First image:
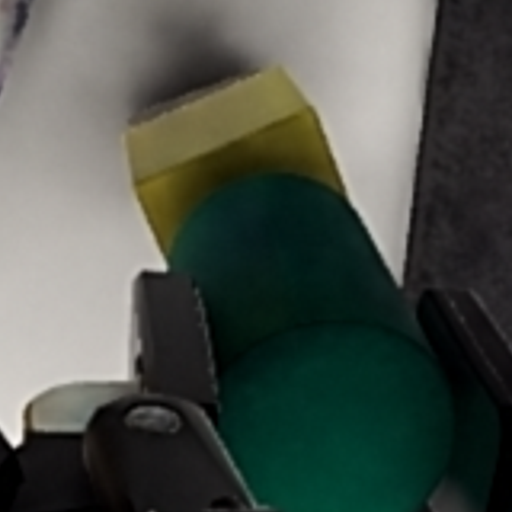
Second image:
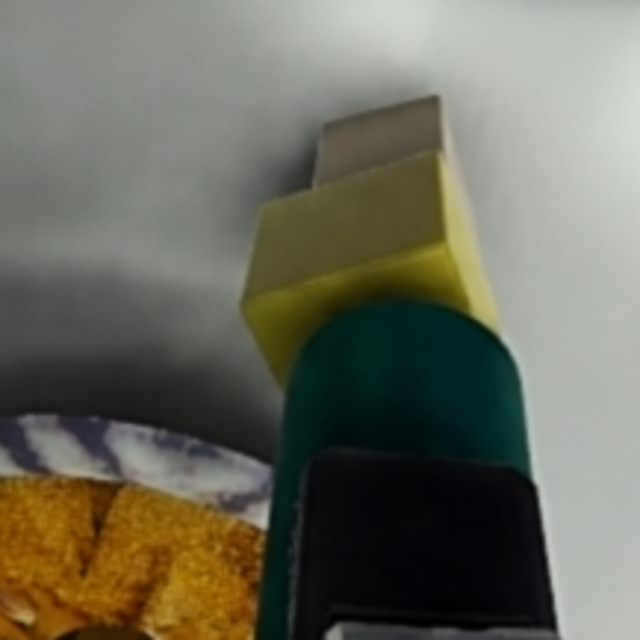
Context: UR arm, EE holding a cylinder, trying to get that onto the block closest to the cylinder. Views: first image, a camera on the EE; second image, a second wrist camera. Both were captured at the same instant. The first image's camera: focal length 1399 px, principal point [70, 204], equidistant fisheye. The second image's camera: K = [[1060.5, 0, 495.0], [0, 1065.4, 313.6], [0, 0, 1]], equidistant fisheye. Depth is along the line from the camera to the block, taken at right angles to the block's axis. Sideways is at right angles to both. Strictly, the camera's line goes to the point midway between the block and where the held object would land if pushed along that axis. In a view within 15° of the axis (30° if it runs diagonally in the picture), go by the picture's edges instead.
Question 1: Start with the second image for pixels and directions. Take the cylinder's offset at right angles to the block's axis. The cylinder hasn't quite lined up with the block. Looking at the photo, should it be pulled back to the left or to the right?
It should be pulled back to the left.
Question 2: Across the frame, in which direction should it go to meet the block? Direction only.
left
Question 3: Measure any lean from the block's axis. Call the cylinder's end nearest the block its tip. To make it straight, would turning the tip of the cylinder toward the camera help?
No
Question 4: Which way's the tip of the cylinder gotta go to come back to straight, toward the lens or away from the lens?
Away
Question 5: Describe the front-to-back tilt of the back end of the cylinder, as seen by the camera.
Leaning away from the camera
